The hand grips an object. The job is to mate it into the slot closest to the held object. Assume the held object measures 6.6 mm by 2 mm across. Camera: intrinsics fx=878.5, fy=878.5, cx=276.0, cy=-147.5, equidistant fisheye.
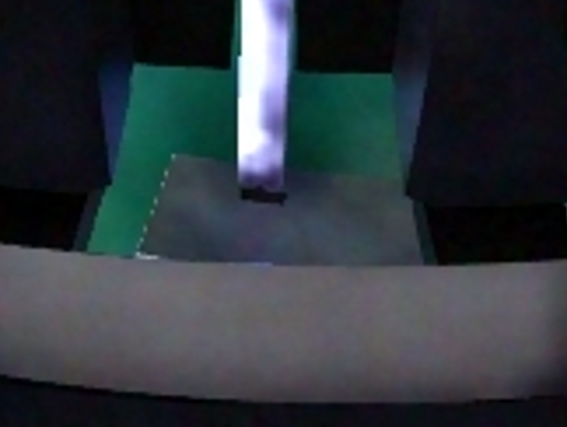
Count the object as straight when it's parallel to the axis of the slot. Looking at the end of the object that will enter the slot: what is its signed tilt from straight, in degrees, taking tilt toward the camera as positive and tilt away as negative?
4°
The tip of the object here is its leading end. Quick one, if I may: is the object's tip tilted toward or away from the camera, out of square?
Toward
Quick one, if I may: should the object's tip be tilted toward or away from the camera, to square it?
Away
